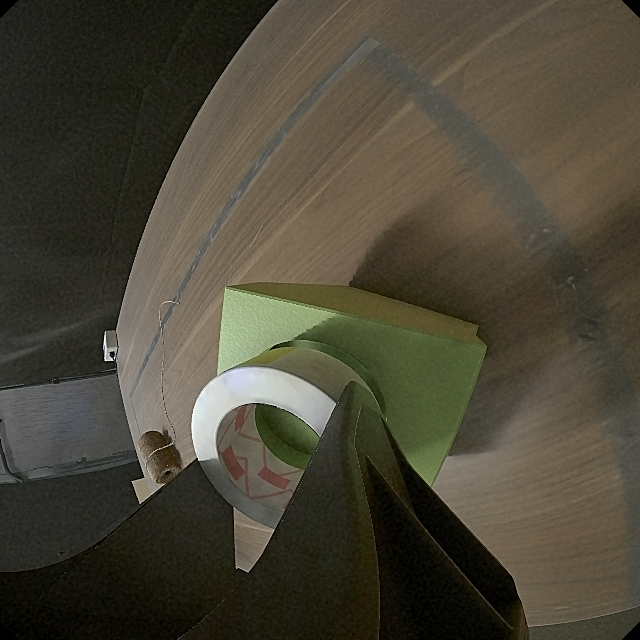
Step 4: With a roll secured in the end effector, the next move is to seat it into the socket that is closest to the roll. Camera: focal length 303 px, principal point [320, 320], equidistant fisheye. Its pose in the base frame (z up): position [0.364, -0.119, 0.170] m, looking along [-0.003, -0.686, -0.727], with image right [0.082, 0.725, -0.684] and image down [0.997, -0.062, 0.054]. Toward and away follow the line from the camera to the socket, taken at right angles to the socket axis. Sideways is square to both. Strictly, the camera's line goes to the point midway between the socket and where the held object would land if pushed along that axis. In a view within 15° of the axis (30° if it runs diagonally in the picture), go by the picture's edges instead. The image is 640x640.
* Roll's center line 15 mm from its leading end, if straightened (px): [288, 446]
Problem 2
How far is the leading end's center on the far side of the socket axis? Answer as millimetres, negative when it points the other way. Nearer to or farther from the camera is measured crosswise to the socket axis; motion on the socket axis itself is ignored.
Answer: -0.1
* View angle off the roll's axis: 35°
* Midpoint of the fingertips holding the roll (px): [275, 426]
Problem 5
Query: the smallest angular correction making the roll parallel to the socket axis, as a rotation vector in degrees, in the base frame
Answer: [-3, 3, -1]
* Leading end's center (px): [301, 426]
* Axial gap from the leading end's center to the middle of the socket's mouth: 10.0 mm
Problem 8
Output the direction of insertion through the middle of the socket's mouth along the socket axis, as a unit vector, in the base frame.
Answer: [-0.15, -0.46, -0.87]
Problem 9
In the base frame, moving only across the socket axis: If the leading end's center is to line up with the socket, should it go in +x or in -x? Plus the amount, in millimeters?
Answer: 0.0 mm
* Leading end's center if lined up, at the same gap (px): [300, 426]
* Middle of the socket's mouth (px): [307, 415]
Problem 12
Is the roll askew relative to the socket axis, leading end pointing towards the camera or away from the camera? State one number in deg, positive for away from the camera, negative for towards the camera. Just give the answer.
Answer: 0
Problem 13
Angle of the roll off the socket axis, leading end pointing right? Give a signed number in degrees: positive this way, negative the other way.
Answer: 4
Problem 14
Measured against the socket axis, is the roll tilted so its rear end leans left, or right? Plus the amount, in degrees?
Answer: 4° left
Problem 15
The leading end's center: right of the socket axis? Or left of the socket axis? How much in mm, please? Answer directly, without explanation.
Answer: 0.2 mm right
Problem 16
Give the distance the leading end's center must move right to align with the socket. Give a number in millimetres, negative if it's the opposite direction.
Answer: -0.2
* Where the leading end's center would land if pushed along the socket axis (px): [308, 415]
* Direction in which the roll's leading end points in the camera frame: [0.31, -0.12, 0.94]
